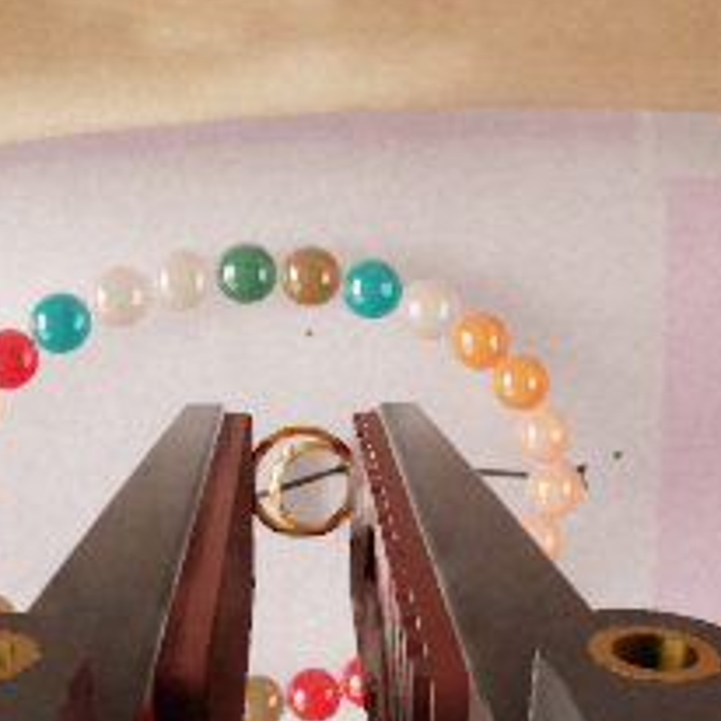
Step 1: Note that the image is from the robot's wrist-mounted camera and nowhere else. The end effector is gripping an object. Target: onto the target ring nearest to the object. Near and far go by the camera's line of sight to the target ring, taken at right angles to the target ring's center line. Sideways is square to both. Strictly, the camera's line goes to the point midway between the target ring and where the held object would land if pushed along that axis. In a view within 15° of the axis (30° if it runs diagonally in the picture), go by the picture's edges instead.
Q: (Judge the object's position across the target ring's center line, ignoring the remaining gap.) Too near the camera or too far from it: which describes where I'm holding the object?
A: Too near the camera.
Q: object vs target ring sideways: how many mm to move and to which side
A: 1 mm, right
